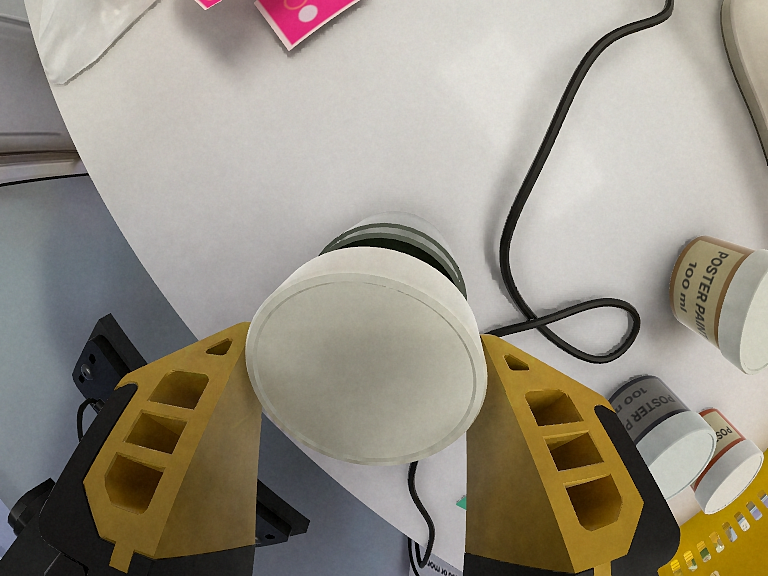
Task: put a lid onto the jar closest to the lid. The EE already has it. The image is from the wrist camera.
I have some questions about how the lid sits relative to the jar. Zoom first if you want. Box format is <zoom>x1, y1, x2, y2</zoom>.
<zoom>200, 120, 570, 490</zoom>
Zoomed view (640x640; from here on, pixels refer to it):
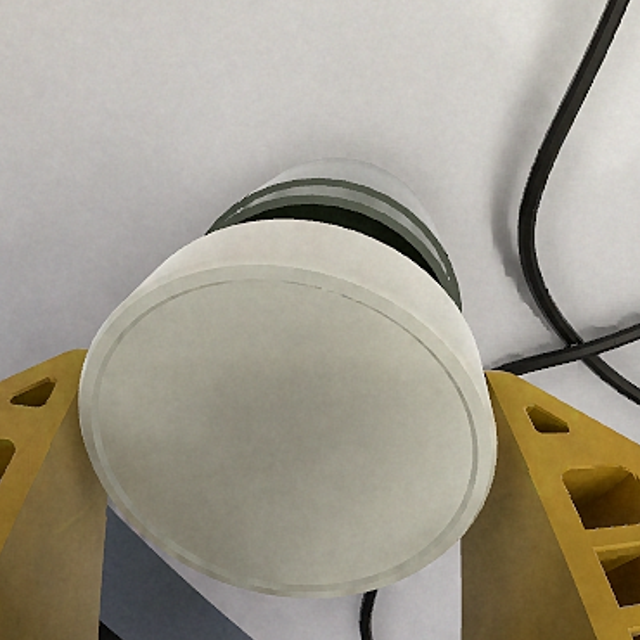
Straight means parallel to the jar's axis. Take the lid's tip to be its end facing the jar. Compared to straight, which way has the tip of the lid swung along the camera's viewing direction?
Toward the camera
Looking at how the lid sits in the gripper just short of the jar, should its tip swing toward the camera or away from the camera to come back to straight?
Its tip should swing 5.2° away from the camera.
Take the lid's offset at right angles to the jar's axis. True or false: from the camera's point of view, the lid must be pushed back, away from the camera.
False
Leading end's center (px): (294, 401)
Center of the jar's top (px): (312, 344)
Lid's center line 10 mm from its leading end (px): (282, 442)
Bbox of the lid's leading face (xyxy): [120, 218, 483, 533]
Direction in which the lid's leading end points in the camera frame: [0.13, -0.38, 0.92]
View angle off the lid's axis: 34.5°
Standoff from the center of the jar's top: 12.4 mm
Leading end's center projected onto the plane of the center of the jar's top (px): (304, 365)
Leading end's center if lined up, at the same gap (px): (302, 378)
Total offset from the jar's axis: 4.0 mm
